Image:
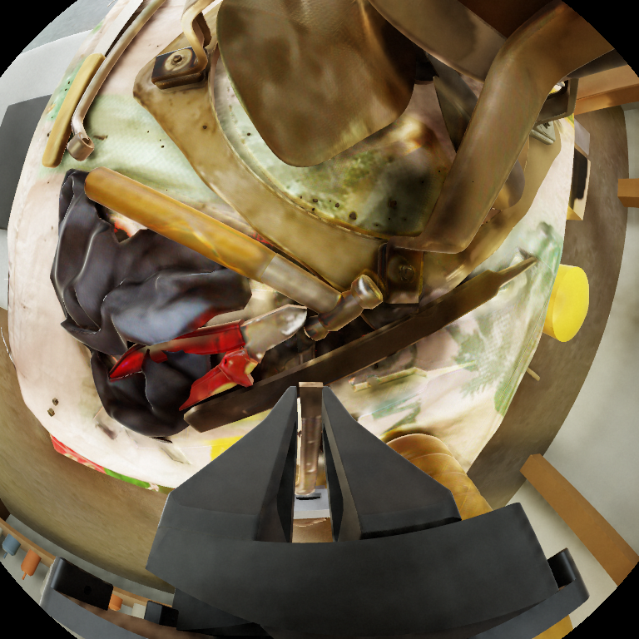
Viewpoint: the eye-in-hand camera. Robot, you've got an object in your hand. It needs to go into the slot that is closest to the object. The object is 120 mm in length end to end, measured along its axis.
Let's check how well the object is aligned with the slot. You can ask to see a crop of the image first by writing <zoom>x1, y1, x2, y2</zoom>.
<zoom>240, 430, 340, 530</zoom>
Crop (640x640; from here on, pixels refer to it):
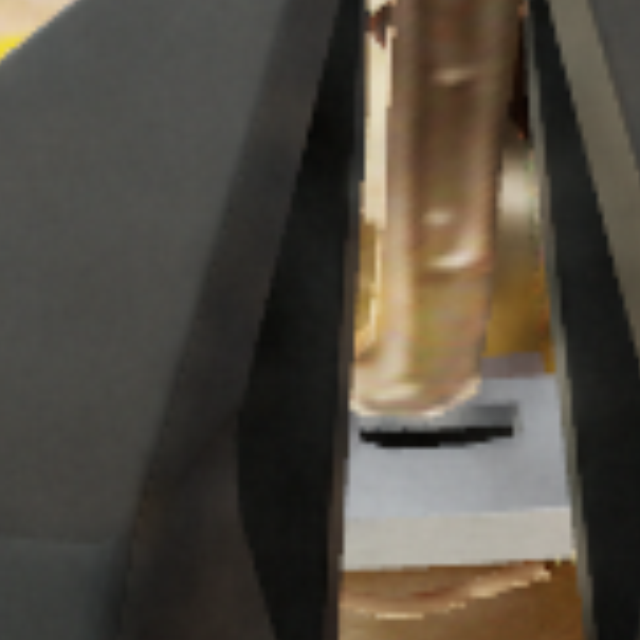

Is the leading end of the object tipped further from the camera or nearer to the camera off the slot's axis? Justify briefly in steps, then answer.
If it were straight, the object would be seen about 15° from end-on
It's seen about 21° from end-on
Its back end leans 21 - 15 = 6° further from the camera, so its leading end points nearer to the camera
Answer: Nearer

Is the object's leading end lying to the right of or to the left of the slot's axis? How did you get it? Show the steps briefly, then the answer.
Leading end at [400, 409], slot at [440, 426]
Gap along the axis ≈ 7.3 mm
Pushed straight in, it lands at [399, 425]
Its miss has a component of 41.2 px to the left
Scale that way ≈ 8.54 px/mm
Offset = 41.2 / 8.54 = 4.8 mm
Answer: Left

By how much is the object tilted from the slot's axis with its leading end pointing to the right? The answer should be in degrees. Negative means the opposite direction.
2
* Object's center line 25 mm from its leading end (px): [402, 326]
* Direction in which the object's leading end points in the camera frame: [-0.06, 0.84, 0.54]
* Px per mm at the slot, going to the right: 8.5
